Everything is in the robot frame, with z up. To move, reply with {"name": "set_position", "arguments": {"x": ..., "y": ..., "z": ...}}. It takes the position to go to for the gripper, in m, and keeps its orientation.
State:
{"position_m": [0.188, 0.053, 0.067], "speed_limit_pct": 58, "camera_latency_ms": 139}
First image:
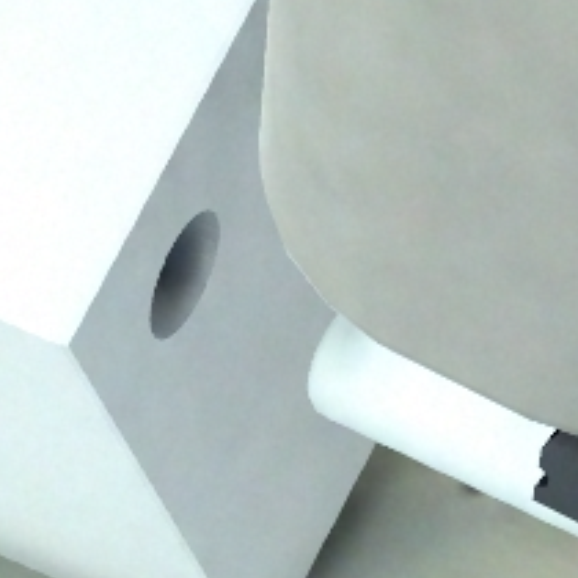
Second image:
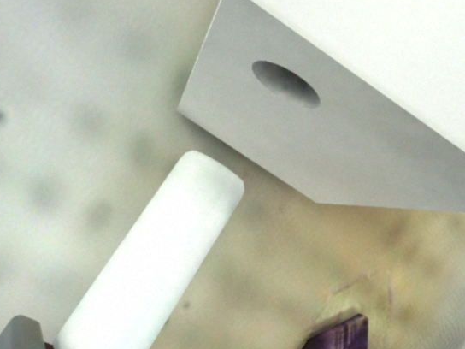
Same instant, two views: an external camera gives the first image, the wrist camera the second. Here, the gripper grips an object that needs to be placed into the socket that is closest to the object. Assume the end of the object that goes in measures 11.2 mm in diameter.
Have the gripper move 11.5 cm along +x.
{"name": "set_position", "arguments": {"x": 0.303, "y": 0.053, "z": 0.067}}
